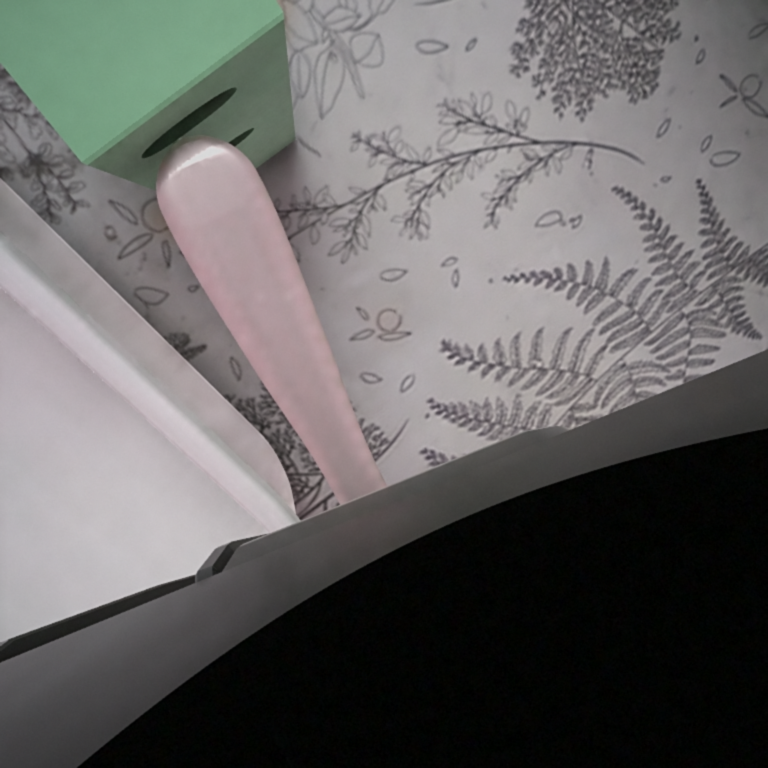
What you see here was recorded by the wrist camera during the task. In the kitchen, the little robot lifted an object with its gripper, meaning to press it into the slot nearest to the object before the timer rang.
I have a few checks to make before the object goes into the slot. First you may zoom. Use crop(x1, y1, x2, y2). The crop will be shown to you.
crop(0, 80, 460, 540)
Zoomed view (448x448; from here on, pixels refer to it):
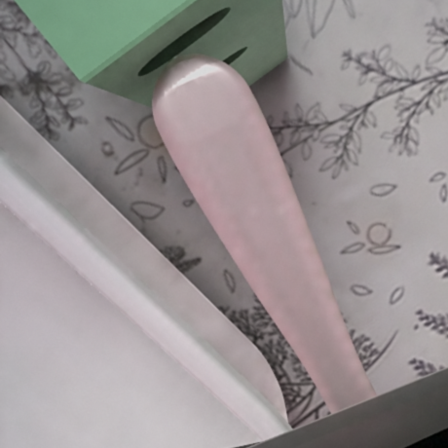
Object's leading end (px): (177, 57)
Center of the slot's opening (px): (184, 42)
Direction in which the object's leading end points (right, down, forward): [-0.40, -0.87, -0.29]
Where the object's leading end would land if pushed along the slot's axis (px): (168, 45)
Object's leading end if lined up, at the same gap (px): (192, 54)
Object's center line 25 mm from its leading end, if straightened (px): (278, 193)

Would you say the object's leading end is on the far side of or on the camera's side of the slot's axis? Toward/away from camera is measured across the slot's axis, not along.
Camera's side

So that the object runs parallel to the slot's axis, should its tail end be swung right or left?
Right

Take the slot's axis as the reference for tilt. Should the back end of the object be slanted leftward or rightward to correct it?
It should be slanted rightward.
